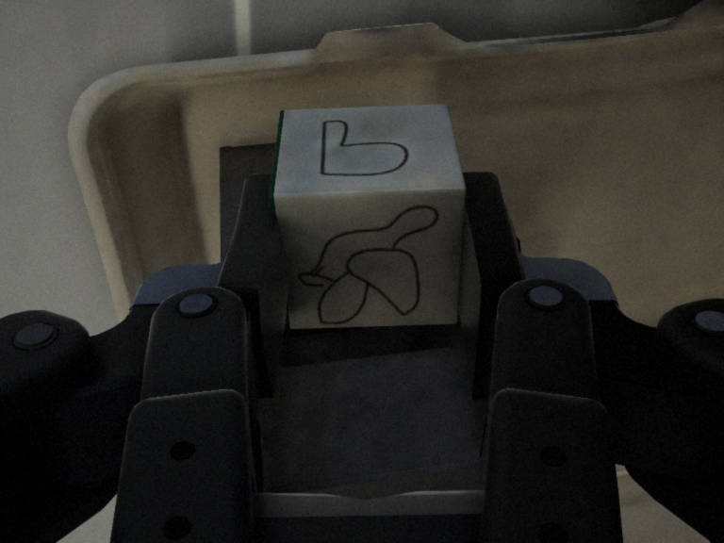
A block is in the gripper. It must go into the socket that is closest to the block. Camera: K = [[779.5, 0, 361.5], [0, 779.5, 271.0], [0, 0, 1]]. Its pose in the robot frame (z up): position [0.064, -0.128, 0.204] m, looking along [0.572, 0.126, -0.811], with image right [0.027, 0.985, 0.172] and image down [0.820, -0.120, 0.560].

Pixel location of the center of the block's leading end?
(369, 277)
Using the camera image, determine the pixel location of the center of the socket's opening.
(355, 307)
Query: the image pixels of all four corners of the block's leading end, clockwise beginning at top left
(294, 235), (444, 230), (458, 325), (283, 330)
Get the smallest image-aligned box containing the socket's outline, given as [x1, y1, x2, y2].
[268, 257, 454, 368]
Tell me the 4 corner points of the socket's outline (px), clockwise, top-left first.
(268, 273), (420, 257), (454, 346), (278, 368)
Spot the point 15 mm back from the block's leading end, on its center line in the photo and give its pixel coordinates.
(367, 214)
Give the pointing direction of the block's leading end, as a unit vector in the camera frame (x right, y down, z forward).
[0.04, 0.77, 0.63]
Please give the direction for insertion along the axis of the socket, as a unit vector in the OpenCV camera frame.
[0.03, 0.82, 0.57]
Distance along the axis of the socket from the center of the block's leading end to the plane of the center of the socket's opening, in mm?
6.2 mm
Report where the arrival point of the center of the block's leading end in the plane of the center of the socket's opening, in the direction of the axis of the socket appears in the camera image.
(370, 302)
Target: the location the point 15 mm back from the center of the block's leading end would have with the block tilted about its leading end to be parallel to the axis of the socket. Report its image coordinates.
(368, 211)
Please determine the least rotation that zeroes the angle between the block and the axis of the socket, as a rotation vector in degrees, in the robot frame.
[0, -4, -1]
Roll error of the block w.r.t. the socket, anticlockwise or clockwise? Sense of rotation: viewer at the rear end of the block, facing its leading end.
Clockwise
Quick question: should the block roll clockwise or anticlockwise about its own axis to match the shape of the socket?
Anticlockwise
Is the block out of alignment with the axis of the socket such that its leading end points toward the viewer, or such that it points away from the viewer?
Away
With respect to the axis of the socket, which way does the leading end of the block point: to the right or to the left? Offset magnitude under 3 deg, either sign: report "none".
none
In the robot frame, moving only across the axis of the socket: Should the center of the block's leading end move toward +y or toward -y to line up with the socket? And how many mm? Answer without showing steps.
3.2 mm -y
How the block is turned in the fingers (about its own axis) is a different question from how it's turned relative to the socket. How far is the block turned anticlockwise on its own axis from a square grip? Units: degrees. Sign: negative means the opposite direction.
1
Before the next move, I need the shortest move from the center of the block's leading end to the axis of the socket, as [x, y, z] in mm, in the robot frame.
[0.0, -3.2, 1.1]
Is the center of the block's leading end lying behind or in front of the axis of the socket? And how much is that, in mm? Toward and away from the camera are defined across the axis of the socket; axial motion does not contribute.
1.6 mm behind
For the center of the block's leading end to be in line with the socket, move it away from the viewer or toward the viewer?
Toward
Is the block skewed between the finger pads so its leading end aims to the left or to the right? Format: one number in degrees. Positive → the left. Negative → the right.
-1
